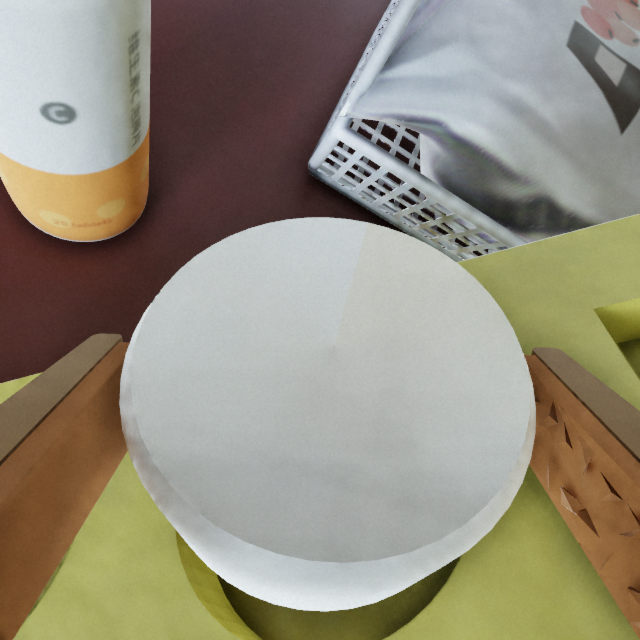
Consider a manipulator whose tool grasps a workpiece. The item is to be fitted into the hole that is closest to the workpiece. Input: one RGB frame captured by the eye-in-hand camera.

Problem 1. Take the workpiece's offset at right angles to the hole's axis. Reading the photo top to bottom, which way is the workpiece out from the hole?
Toward the top

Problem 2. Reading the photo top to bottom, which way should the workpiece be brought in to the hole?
Toward the bottom

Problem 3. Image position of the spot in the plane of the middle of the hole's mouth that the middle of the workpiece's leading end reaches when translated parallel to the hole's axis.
x=340, y=454

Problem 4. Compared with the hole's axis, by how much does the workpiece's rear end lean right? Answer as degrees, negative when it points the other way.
21

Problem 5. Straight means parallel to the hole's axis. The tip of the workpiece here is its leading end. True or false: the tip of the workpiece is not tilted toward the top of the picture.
False

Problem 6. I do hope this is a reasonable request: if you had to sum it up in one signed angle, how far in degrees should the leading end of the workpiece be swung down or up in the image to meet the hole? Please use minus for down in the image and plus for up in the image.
-3°

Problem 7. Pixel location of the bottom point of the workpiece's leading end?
x=320, y=611

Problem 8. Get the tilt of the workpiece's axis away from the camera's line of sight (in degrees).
24 degrees

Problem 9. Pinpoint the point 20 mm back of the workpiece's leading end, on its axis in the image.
x=332, y=359

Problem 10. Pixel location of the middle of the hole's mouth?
x=314, y=466

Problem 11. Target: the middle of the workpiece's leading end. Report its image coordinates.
x=321, y=424
